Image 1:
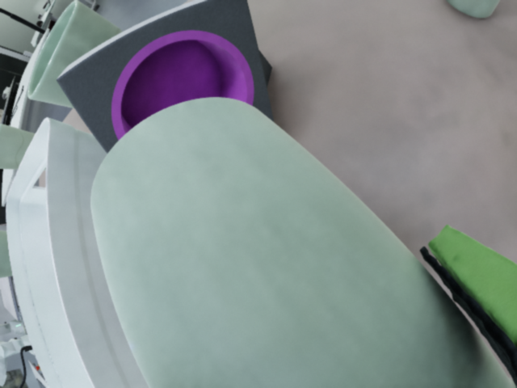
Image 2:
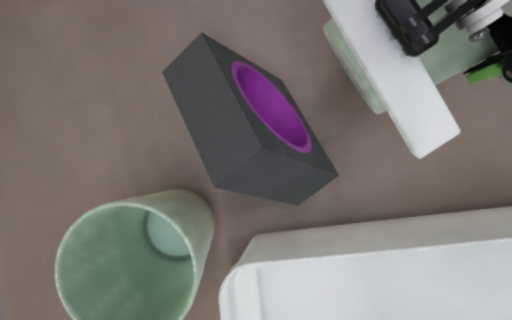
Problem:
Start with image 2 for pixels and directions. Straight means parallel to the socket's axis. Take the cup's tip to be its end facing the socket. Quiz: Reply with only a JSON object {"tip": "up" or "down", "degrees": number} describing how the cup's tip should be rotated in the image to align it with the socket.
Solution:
{"tip": "down", "degrees": 8}
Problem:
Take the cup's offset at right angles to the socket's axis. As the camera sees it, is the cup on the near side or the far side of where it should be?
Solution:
the near side
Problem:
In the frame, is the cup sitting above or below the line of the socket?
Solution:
Below
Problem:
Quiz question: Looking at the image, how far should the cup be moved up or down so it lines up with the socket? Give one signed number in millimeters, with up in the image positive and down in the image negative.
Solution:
+15.0 mm
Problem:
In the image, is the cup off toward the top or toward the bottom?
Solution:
Bottom
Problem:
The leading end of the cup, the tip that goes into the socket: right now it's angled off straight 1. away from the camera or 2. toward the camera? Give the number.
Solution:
2
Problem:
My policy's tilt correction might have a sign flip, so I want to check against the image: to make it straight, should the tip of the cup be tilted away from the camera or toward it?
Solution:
The tip should be tilted away from the camera.
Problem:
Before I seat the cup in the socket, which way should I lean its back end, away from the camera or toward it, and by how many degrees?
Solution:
Toward the camera, by 12 degrees.
